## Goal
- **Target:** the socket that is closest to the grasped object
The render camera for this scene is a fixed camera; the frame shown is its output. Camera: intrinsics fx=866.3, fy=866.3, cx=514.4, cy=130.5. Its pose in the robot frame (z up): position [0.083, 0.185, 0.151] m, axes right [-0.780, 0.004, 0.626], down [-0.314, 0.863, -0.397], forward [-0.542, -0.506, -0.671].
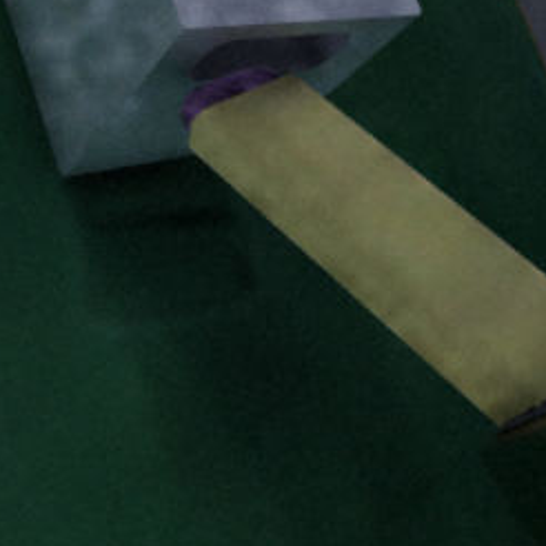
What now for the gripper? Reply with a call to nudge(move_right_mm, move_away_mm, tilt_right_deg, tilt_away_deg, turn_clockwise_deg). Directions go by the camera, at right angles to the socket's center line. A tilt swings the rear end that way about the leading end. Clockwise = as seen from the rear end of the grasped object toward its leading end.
nudge(9.1, 2.2, -25, 19, 5)
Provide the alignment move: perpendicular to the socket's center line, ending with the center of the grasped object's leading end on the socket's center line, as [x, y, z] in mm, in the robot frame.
[-7.7, -4.3, 3.0]
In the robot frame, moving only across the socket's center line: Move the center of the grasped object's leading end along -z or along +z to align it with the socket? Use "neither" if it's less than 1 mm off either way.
+z
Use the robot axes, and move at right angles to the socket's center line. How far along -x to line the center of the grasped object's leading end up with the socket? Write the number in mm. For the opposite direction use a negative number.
7.7
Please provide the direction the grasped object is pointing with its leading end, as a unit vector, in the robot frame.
[0.60, -0.65, -0.47]
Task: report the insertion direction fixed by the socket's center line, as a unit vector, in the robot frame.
[0.49, -0.87, 0.00]
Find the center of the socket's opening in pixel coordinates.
x=273, y=56
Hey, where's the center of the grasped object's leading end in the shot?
x=219, y=88
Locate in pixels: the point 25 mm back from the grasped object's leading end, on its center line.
x=336, y=187
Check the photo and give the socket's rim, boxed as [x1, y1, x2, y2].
[189, 32, 350, 80]
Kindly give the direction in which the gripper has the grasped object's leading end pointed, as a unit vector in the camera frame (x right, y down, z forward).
[-0.76, -0.57, 0.32]
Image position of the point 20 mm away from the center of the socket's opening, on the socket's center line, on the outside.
x=318, y=175
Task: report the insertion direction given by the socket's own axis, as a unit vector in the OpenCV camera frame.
[-0.39, -0.91, 0.18]
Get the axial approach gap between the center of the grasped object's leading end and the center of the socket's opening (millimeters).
3.0
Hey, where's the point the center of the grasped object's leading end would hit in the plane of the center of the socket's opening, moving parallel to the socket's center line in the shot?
x=212, y=70
